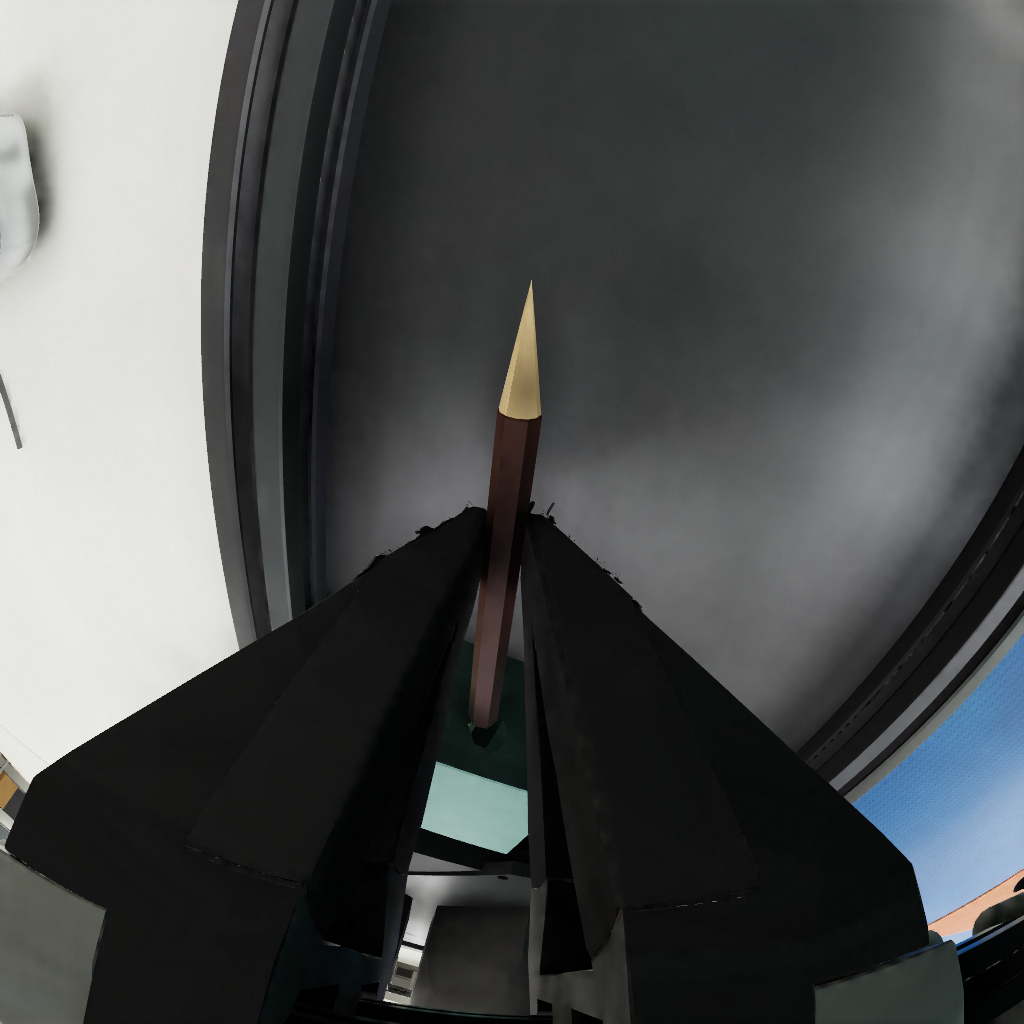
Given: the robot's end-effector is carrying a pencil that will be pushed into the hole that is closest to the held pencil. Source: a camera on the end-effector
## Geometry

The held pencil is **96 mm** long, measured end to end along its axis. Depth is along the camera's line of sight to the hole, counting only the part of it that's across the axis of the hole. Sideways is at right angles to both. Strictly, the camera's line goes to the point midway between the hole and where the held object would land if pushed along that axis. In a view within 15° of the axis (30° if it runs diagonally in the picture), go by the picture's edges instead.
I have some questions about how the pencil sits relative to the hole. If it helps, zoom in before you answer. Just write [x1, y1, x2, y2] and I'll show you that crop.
[400, 630, 570, 800]
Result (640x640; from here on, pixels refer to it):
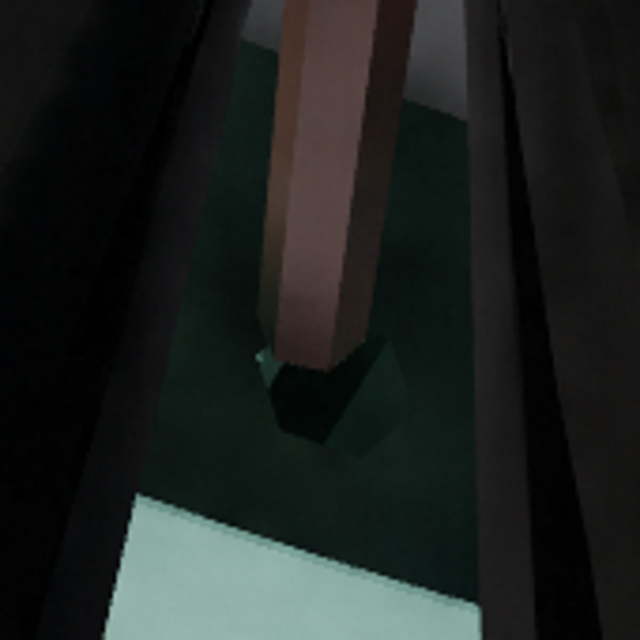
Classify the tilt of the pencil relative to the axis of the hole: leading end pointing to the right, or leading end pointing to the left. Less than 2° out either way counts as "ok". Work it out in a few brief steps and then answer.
Leading end at (310, 331)
20 mm back along its center line: (337, 127)
If it were straight, that would be at (408, 152)
The difference has a component of 74.7 px to the left
At about 17.78 px/mm, that's 74.7 / 17.78 = 4.2 mm
Its rear end leans asin(4.2 / 20) = 12° that way, so its leading end points to the right
Final answer: right
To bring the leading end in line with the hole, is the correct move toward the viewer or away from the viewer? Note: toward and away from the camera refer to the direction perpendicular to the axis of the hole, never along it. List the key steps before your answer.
Leading end at (310, 331), hole at (336, 383)
Gap along the axis ≈ 0.7 mm
Pushed straight in, it lands at (307, 337)
Its miss has a component of 27.0 px away from the viewer
Scale that way ≈ 12.75 px/mm
Offset = 27.0 / 12.75 = 2.1 mm
Final answer: toward
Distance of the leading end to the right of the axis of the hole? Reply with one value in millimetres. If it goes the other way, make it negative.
-3.0
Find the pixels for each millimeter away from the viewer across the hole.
12.9
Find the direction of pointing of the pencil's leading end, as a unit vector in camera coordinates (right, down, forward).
[-0.11, 0.84, 0.53]
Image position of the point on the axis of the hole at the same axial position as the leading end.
(339, 378)
